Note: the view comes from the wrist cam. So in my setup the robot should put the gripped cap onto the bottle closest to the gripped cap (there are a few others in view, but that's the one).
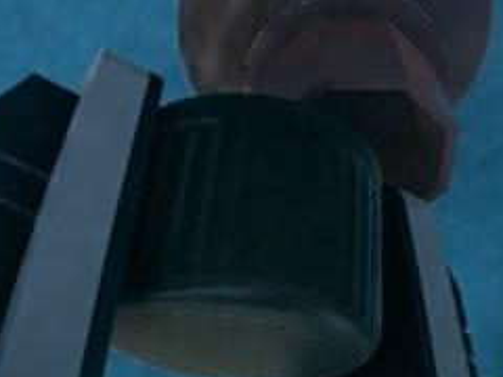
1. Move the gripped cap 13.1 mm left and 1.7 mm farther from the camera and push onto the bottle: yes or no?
No. That move goes the wrong way. Swing the gripped cap's back end 4 degrees right and 18 degrees closer to the camera, pivoting on its leading end. Move the gripped cap 13.1 mm right and 1.7 mm farther from the camera. Then guide it straight on.

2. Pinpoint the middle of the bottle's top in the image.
(359, 164)

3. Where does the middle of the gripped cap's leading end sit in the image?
(247, 182)

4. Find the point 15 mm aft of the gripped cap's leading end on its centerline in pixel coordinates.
(231, 306)

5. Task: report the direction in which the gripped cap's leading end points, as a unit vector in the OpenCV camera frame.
[0.10, -0.70, 0.71]

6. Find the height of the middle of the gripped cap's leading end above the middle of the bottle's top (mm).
5.0 mm

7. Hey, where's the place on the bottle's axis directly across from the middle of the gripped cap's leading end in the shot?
(363, 191)

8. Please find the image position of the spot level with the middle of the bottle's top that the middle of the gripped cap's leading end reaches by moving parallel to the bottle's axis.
(250, 156)

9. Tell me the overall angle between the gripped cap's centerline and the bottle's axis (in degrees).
18 degrees
